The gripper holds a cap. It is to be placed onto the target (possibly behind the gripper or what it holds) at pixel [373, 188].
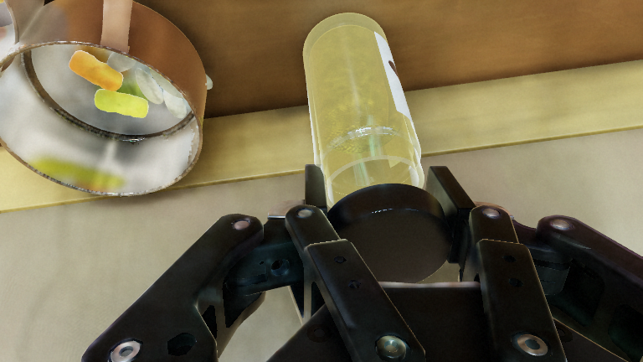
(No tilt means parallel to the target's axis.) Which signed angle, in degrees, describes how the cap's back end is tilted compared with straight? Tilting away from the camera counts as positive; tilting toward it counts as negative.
-11°

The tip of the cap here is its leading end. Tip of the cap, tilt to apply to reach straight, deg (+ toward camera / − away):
11°

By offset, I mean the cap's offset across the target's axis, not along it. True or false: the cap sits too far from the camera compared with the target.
True

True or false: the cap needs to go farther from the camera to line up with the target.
False

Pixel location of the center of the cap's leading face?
(382, 228)

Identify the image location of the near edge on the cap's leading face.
(373, 184)

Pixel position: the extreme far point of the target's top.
(378, 214)

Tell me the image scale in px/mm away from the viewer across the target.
1.5

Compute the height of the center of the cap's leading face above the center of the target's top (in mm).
15.6 mm

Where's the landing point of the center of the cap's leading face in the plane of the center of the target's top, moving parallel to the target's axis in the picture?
(375, 192)

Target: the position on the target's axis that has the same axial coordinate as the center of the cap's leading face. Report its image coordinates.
(380, 224)

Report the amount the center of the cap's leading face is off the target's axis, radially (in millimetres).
2.9 mm
